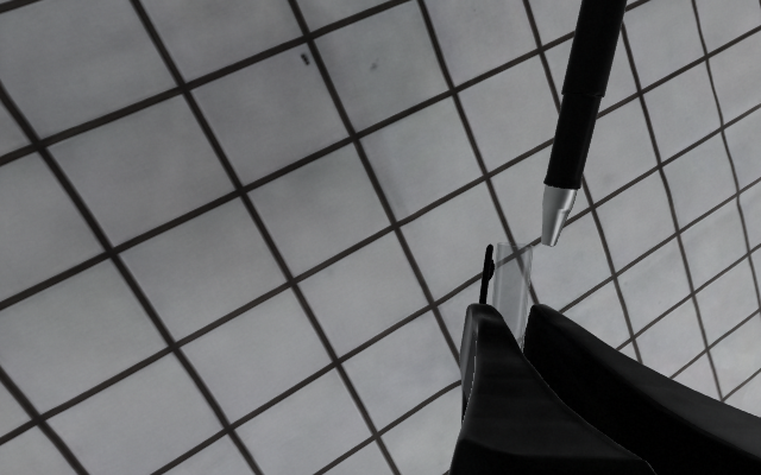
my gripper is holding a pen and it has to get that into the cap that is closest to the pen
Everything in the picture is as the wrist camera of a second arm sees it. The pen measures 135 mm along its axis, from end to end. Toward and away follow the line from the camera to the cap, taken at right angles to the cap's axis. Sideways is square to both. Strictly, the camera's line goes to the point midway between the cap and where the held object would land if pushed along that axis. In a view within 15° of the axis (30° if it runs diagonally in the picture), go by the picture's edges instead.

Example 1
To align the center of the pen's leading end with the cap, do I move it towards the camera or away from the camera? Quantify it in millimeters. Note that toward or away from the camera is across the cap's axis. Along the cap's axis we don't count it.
Can't tell exactly from this view: somewhere between 1.0 mm away and 13.0 mm away. I'd look again from closer, or from another side.

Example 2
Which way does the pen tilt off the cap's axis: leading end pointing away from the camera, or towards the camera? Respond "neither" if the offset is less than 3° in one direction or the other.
Away

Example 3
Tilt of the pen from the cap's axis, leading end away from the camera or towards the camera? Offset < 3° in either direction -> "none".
Away

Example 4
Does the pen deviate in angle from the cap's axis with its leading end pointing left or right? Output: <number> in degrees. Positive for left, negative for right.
6
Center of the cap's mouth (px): [515, 244]
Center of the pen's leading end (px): [548, 244]
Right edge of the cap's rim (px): [532, 246]
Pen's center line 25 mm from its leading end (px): [570, 146]
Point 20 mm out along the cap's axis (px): [521, 172]
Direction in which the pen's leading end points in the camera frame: [-0.11, 0.96, 0.27]
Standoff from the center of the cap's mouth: 1.4 mm
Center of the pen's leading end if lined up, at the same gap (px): [515, 239]
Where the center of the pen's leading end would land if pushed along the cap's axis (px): [547, 250]
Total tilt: 9°
